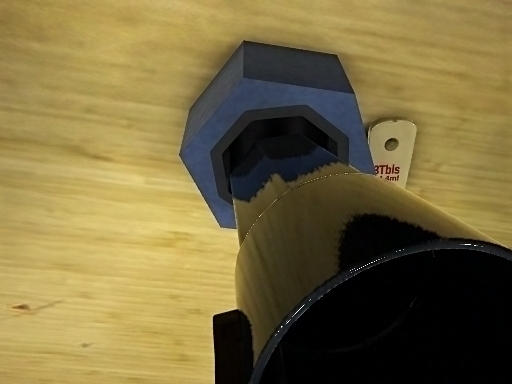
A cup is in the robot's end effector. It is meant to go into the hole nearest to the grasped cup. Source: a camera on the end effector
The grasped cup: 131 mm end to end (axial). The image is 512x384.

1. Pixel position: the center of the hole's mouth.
(280, 168)
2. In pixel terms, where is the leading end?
(282, 185)
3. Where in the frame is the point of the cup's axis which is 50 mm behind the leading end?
(311, 230)
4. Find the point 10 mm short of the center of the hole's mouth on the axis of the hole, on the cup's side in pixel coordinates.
(282, 179)
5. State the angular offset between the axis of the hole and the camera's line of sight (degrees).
34°
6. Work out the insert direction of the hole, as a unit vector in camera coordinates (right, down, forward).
[-0.02, -0.60, 0.80]
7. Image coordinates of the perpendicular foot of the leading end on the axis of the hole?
(282, 184)
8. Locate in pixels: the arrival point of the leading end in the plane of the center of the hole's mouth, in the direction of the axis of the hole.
(280, 169)
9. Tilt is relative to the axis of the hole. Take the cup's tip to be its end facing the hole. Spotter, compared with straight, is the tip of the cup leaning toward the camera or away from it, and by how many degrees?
Away from the camera, 14°
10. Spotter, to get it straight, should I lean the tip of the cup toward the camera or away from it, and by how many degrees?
Toward the camera, 14°
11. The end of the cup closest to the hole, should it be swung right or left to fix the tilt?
It should be swung right.
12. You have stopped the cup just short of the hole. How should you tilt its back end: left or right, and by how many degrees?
Left, 11°
